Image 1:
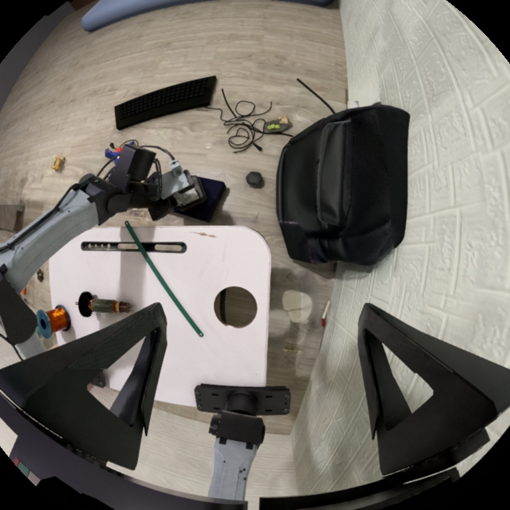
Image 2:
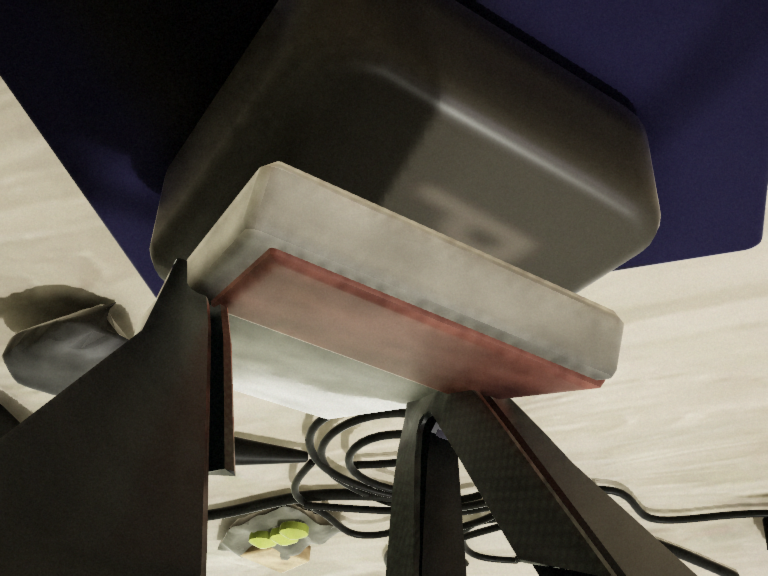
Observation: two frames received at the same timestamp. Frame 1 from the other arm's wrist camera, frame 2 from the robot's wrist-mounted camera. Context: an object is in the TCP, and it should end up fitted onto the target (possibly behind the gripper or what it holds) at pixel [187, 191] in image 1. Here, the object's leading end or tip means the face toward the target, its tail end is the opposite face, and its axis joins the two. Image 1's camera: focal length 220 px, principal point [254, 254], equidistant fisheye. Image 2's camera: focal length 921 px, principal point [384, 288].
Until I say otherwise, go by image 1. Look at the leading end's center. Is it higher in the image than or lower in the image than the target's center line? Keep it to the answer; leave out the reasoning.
lower
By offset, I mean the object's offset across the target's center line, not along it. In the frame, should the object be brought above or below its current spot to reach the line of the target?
Above
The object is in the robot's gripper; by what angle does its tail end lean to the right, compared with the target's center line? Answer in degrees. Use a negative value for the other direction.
18
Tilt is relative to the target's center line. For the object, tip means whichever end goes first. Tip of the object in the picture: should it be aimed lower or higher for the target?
higher
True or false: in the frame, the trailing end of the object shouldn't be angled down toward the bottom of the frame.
False
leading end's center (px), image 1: [178, 198]
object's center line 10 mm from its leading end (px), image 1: [178, 197]
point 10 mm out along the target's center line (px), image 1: [185, 190]
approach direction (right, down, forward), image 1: [0.04, -0.01, 1.00]
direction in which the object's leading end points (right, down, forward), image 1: [-0.27, 0.11, 0.96]
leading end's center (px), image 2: [333, 312]
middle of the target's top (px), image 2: [390, 255]
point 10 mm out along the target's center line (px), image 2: [387, 295]
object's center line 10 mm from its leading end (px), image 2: [317, 370]
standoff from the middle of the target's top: 33.2 mm
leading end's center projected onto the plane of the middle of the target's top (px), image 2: [350, 160]
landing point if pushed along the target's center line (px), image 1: [183, 200]
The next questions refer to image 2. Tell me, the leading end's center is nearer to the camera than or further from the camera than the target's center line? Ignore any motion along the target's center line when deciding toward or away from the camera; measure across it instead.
nearer
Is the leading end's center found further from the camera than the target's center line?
no
